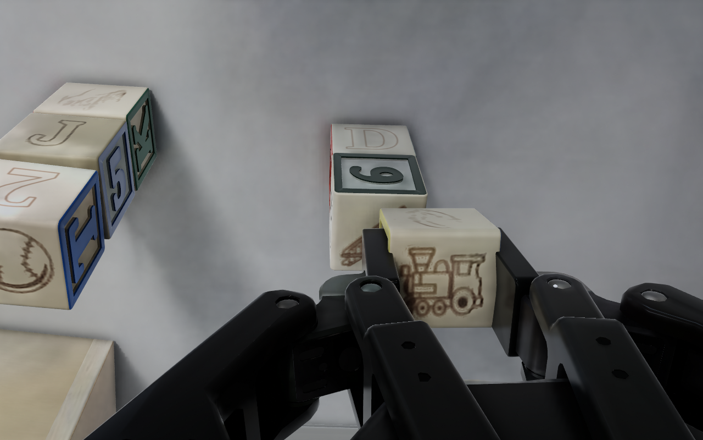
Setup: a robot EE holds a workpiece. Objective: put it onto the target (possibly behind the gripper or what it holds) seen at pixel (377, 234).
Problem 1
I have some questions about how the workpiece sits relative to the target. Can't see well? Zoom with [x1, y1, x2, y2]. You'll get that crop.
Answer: [280, 100, 590, 410]
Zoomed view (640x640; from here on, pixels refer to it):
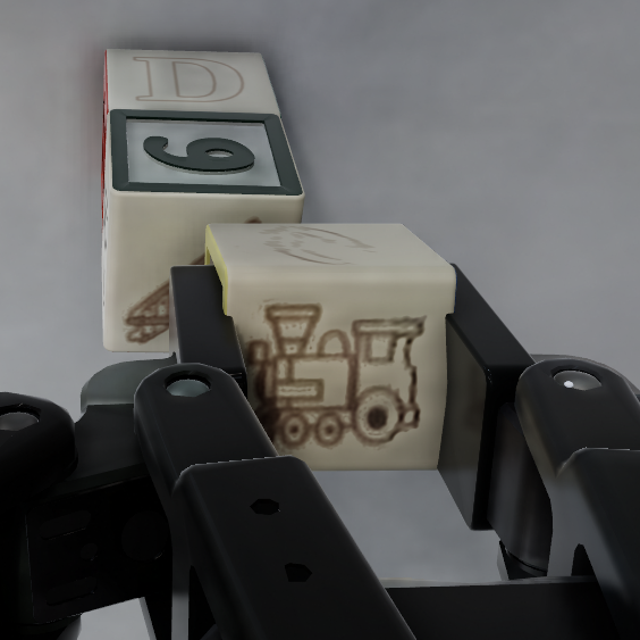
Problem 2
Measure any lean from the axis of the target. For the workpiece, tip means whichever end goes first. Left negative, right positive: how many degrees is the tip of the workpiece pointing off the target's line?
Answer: -4°
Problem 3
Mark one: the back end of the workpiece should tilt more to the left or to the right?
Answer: left
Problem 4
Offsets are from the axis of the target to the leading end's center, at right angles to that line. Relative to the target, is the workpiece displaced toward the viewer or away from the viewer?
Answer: Away from the viewer
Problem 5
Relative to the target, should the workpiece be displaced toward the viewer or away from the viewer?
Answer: Toward the viewer
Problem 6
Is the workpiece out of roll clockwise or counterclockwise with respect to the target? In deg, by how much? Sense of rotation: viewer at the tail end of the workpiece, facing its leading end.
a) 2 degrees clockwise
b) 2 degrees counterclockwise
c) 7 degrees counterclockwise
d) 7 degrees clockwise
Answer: b
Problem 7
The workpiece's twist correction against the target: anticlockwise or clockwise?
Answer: The twist correction is clockwise.
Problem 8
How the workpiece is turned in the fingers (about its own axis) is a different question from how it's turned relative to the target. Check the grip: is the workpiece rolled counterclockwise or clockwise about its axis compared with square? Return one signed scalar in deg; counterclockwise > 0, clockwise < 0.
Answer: -1
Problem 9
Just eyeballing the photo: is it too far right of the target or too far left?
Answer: It's too far right.
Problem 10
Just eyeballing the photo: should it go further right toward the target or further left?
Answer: It should go further left.
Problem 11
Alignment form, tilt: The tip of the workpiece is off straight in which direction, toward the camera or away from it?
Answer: The tip is off straight by 18° away from the camera.
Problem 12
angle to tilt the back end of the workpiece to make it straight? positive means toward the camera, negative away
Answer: -18°
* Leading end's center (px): (300, 310)
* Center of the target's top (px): (201, 278)
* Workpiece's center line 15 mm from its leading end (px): (318, 341)
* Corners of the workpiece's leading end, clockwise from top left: (205, 221), (401, 221), (390, 396), (201, 397)
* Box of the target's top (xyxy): [103, 191, 307, 357]
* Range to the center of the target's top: 18.4 cm
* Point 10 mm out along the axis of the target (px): (206, 315)
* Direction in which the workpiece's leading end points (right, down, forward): [-0.04, -0.23, 0.97]
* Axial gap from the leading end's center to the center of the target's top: 7 mm
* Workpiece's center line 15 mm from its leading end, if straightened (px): (316, 371)
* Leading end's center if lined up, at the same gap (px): (205, 303)
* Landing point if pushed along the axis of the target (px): (293, 285)
